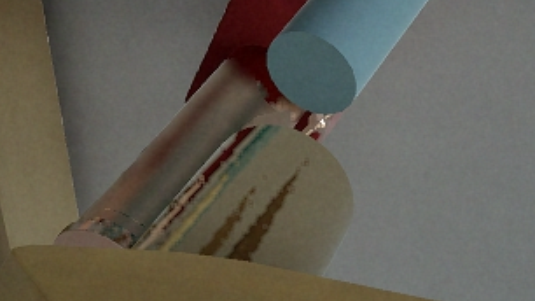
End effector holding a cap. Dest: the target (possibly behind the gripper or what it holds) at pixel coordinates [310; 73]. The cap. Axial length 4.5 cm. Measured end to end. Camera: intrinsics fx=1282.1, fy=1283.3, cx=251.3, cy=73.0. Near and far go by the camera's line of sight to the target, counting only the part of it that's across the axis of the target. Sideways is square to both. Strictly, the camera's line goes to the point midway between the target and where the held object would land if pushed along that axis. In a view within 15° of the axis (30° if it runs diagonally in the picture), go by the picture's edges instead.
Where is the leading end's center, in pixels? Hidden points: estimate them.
(280, 193)
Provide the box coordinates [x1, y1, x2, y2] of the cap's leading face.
[210, 124, 353, 259]
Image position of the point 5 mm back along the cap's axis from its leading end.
(258, 224)
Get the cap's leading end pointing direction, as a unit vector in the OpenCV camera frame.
[0.36, -0.41, 0.84]
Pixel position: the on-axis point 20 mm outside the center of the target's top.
(201, 210)
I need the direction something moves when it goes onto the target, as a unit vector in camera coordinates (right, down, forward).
[0.48, -0.56, 0.68]
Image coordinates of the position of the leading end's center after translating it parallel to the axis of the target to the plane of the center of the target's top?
(365, 80)
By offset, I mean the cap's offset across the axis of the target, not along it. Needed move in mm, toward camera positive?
-3.6 mm
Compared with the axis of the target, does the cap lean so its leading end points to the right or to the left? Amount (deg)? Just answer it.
Left, 0.5°
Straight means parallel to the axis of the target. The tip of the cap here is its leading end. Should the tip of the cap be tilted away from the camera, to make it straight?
No
